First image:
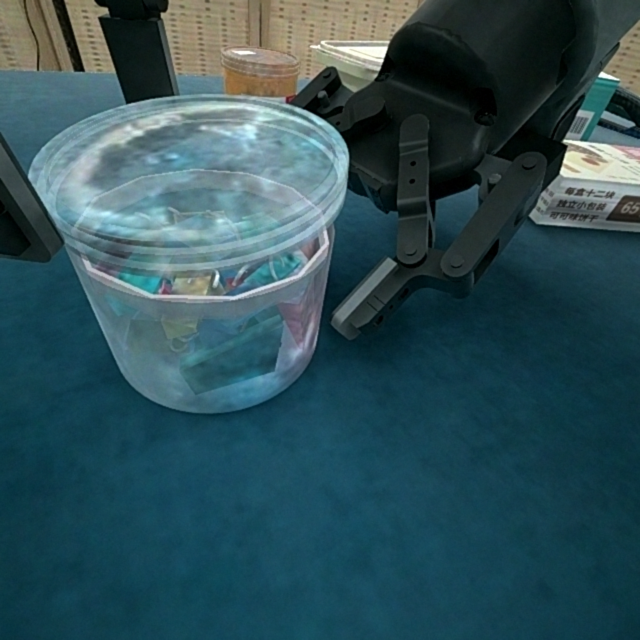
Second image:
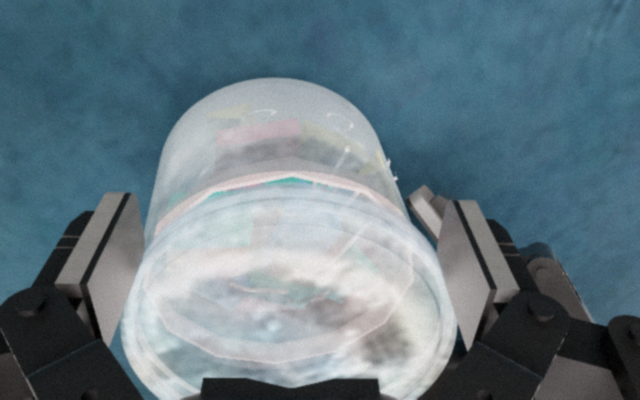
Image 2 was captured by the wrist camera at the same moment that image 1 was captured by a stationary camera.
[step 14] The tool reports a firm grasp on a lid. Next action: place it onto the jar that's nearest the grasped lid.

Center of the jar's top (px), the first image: x=210, y=220
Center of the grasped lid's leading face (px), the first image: x=206, y=182
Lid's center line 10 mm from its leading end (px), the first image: x=200, y=154
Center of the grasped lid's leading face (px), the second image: x=291, y=315
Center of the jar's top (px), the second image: x=282, y=284
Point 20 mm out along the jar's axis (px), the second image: x=287, y=331
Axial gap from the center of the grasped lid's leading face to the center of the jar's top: 14.4 mm
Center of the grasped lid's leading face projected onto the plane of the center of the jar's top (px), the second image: x=288, y=282
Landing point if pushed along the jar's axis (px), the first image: x=210, y=218
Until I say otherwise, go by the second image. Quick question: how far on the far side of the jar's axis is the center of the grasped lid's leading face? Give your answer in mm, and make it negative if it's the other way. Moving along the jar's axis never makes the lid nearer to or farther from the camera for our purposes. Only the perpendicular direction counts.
-0.5
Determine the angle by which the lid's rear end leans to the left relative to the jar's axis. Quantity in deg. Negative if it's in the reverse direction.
+5
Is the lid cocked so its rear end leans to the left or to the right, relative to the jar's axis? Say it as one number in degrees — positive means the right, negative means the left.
-5
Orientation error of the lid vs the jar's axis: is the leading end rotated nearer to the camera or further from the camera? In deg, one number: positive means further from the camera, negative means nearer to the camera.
+5
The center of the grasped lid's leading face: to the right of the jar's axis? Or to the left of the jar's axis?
Right
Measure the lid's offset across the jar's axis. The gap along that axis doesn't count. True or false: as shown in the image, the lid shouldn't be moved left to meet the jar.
False
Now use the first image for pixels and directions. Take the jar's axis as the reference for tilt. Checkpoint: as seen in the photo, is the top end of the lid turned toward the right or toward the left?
left
